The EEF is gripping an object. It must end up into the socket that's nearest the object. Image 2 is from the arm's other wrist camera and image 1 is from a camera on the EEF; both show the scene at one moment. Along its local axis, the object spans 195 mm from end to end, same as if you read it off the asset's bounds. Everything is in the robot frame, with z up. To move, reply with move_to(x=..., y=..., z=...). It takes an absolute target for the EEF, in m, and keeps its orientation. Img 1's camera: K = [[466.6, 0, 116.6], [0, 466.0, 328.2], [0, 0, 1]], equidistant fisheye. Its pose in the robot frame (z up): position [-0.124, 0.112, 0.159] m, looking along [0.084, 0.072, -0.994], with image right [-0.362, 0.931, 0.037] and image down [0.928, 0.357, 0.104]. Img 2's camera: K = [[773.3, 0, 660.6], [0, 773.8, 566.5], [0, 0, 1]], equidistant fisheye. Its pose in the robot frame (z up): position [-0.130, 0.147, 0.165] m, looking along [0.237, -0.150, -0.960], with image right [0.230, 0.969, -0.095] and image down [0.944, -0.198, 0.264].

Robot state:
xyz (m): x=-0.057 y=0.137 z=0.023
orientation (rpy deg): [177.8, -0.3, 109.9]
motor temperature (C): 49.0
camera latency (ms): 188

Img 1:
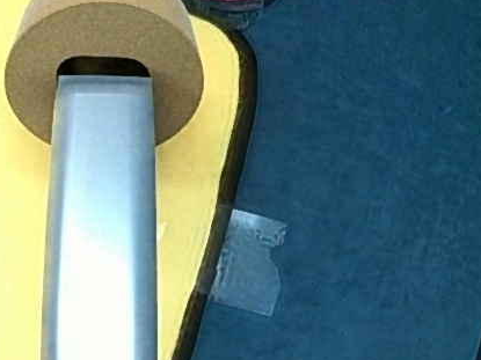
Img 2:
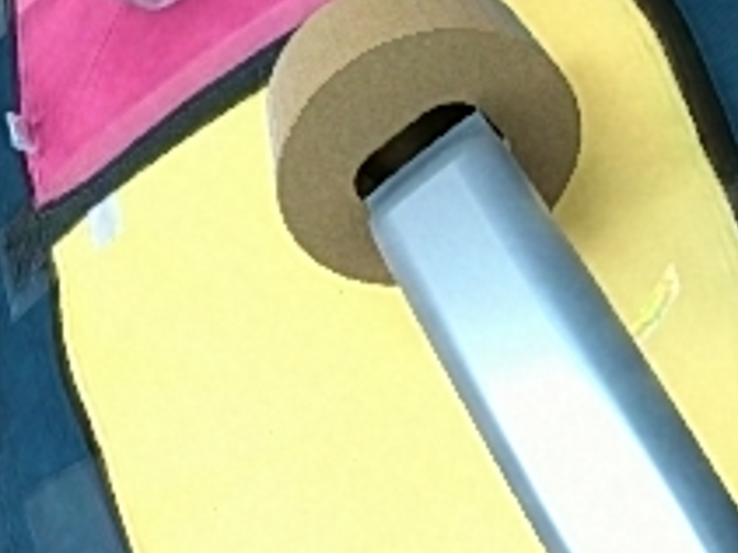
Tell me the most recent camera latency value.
188 ms
